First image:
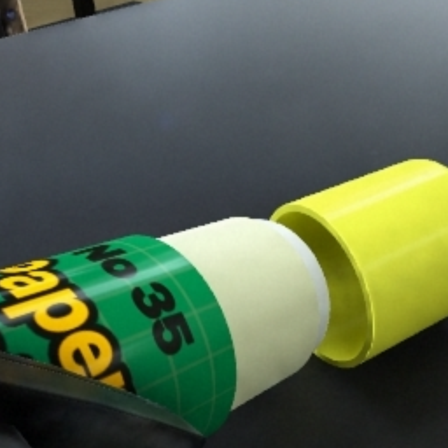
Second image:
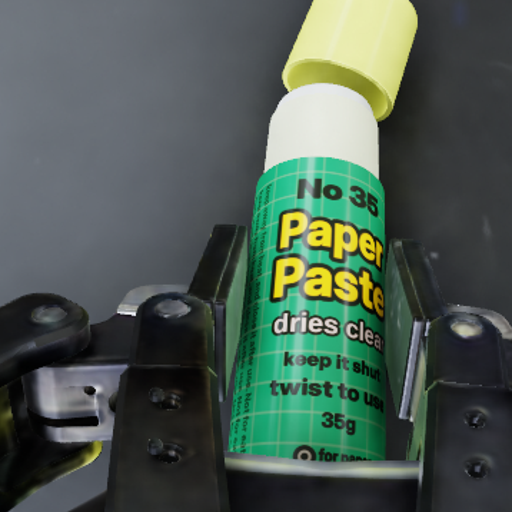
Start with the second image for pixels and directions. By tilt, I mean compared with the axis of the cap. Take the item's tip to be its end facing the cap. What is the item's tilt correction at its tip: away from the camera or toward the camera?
The tip needs 16° toward the camera.
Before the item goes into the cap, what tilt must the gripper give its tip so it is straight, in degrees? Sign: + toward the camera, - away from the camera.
+16°
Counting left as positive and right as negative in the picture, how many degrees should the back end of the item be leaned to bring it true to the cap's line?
13°
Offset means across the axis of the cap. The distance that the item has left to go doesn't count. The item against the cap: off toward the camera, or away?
toward the camera
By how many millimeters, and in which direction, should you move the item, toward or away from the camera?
3 mm away from the camera
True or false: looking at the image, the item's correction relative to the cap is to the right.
True
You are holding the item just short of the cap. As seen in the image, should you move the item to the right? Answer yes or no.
Yes
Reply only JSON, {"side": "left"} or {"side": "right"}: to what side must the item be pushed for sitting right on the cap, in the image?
{"side": "right"}
